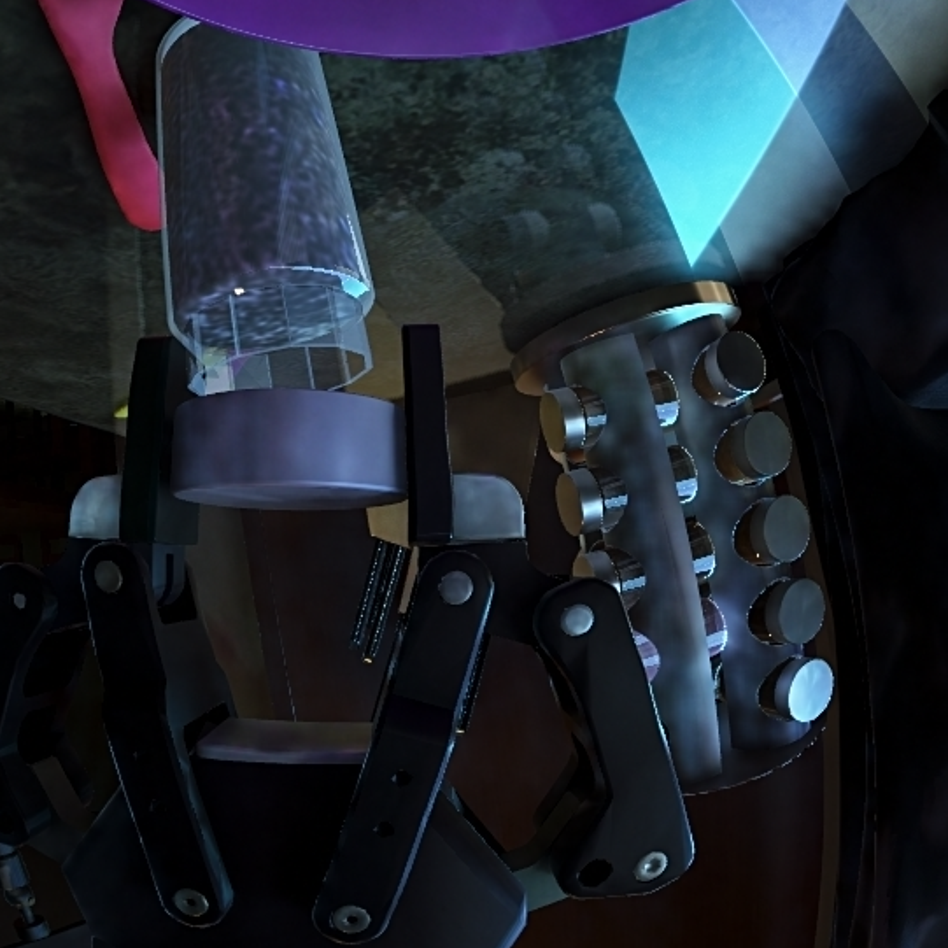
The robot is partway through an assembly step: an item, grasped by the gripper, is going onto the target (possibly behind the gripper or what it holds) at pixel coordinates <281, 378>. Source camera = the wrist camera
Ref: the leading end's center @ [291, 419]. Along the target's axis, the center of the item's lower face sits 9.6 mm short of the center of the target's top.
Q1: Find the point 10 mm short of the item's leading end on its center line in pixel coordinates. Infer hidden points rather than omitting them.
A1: [290, 473]
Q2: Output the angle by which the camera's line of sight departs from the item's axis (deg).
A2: 77 degrees
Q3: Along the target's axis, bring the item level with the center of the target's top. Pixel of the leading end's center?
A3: [284, 370]
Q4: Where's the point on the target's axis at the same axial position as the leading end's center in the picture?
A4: [288, 425]
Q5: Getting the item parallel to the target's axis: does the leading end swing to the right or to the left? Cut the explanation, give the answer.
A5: left
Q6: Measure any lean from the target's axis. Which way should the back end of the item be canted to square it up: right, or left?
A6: It should be canted right.
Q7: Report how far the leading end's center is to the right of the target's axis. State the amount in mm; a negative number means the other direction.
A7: 1
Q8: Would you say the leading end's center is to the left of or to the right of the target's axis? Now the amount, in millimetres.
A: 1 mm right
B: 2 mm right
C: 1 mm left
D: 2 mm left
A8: A
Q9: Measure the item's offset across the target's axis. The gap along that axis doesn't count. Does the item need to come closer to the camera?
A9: No.
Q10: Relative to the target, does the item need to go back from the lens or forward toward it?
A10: Back from the lens, 5 mm.
